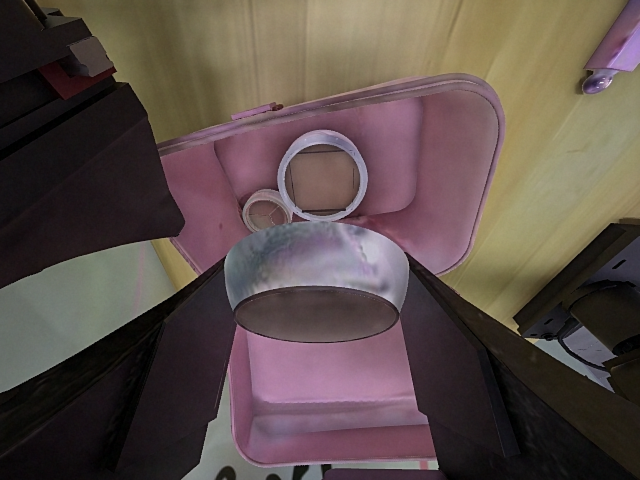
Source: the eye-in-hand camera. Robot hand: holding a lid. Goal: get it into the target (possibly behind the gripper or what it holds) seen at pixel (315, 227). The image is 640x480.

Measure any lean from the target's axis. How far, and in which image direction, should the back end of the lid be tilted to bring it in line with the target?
2° to the left
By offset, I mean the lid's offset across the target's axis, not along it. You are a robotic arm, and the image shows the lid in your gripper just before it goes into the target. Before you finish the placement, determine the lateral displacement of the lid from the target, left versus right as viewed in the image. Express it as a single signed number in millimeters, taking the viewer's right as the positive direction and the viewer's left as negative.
+1.9 mm
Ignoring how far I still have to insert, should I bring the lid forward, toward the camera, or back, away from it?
I should bring it back.
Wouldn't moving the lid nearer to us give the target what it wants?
No
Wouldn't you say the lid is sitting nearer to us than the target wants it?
Yes
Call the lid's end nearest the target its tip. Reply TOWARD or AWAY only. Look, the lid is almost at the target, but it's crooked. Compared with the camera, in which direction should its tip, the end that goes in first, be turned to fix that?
AWAY
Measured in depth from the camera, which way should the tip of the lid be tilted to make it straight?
Away from the camera
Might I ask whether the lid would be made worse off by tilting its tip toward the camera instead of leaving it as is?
Yes
